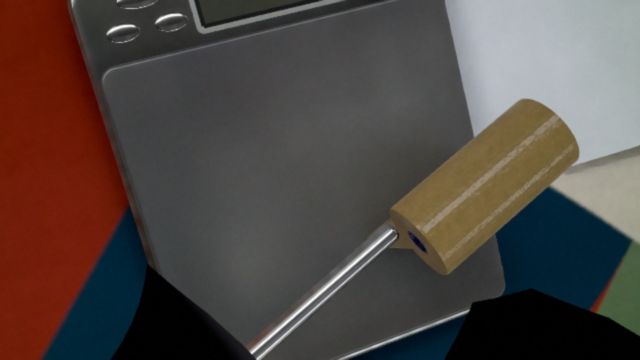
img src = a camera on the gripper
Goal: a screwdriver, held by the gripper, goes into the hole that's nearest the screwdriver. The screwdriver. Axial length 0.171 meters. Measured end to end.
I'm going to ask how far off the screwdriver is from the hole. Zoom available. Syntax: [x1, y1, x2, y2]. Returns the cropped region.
[280, 180, 450, 350]
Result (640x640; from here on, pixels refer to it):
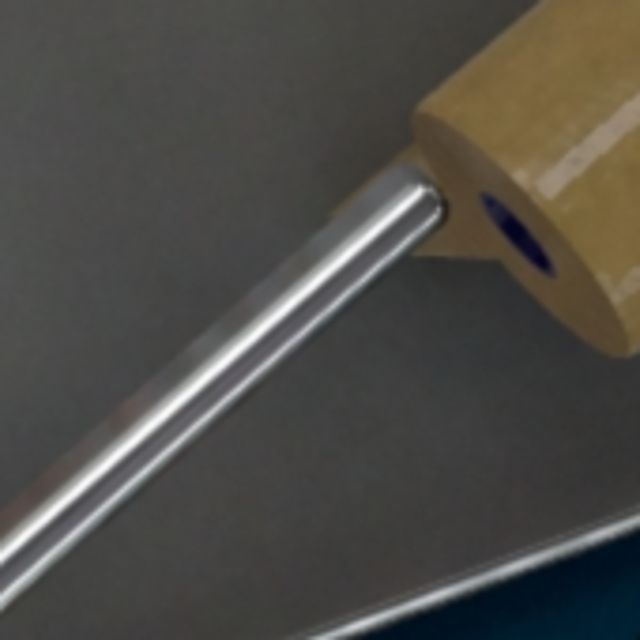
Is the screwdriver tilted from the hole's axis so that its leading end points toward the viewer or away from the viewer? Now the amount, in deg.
0°
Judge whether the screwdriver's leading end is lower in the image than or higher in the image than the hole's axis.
higher
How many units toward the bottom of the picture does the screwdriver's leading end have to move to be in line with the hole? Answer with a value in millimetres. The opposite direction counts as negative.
5.3
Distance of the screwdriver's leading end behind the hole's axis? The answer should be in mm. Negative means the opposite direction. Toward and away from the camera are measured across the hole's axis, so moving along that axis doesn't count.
1.7
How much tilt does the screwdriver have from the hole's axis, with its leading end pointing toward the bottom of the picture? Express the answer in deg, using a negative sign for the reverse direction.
-1
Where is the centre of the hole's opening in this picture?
[517, 234]
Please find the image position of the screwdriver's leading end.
[431, 184]
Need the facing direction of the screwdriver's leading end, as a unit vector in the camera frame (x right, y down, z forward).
[0.75, -0.64, 0.16]
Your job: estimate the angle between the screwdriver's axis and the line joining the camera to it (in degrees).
79
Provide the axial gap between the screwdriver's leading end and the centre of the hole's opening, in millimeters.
1.5
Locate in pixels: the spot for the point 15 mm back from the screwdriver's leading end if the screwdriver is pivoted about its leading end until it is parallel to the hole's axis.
[231, 354]
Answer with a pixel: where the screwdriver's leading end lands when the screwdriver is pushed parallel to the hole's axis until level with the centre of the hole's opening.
[451, 167]
